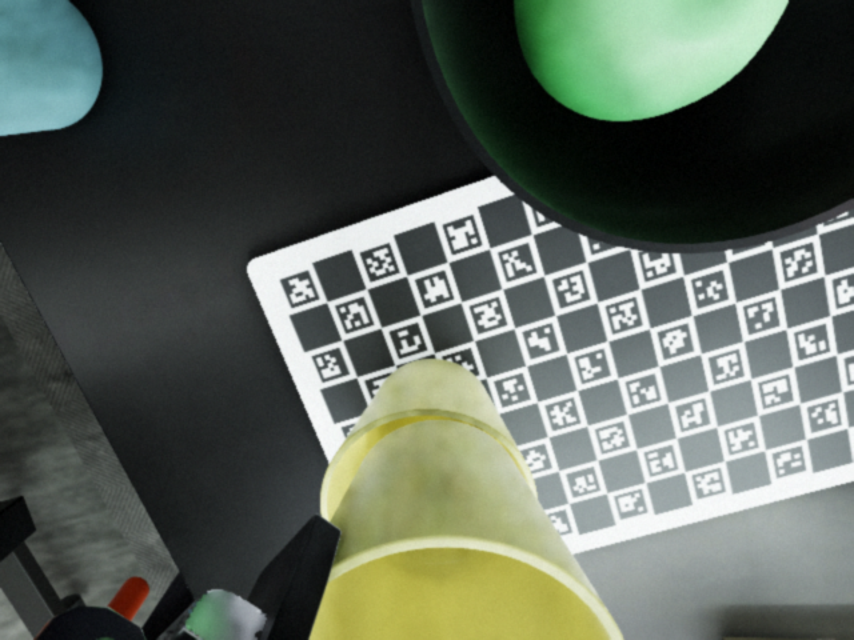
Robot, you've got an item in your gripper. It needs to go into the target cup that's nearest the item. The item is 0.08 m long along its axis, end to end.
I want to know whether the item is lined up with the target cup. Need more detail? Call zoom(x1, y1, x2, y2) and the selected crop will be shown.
zoom(290, 240, 690, 640)
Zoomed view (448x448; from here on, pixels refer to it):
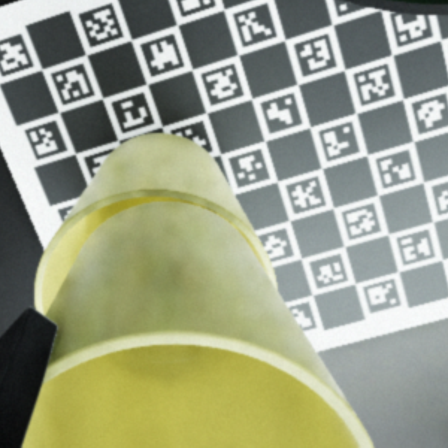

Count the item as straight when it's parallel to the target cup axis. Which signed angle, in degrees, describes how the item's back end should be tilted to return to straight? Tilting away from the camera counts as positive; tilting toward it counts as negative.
+3°

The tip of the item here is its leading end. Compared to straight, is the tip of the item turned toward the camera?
No

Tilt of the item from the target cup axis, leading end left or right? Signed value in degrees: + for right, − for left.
-1

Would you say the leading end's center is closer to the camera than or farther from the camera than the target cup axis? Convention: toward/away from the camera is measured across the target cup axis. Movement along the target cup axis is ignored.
closer

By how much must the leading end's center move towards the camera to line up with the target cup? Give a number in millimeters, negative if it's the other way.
-8.7

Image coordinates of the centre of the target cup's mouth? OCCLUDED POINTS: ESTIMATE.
(155, 301)

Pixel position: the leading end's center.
(165, 286)

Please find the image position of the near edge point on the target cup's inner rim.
(158, 196)

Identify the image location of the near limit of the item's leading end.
(168, 199)

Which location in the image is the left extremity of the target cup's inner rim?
(41, 297)

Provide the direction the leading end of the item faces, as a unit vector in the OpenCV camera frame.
[0.00, -0.23, 0.97]

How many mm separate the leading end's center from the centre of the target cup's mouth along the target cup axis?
4.8 mm

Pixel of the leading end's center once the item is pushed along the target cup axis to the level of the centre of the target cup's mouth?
(165, 277)

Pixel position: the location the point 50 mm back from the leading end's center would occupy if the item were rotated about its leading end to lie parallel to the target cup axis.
(163, 410)
